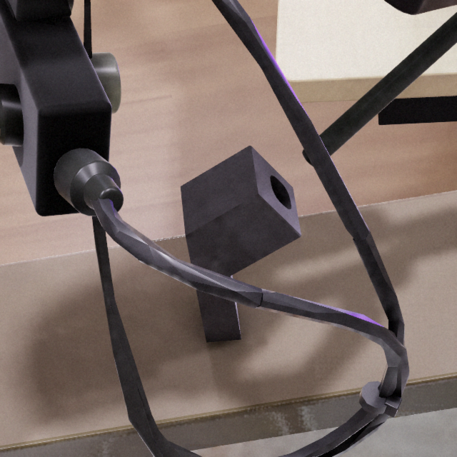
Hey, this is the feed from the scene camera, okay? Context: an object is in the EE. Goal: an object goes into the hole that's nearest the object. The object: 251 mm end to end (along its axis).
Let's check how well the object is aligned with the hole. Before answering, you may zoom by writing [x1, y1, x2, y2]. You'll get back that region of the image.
[240, 100, 380, 240]
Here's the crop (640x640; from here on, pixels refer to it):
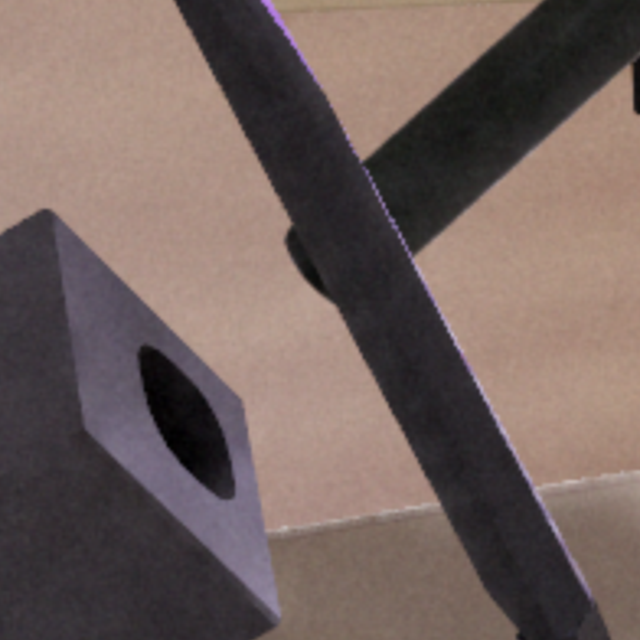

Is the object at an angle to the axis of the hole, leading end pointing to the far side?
no

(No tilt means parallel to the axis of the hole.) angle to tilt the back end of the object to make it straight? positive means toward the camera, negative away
+9°
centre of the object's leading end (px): (310,279)
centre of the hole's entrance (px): (187,422)
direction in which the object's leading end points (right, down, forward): [-0.73, 0.65, 0.21]
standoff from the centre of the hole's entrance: 14.4 mm
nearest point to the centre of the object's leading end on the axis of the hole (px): (336,336)
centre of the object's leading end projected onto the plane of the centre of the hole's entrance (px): (161,365)
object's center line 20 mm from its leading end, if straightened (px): (521,157)
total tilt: 15 degrees
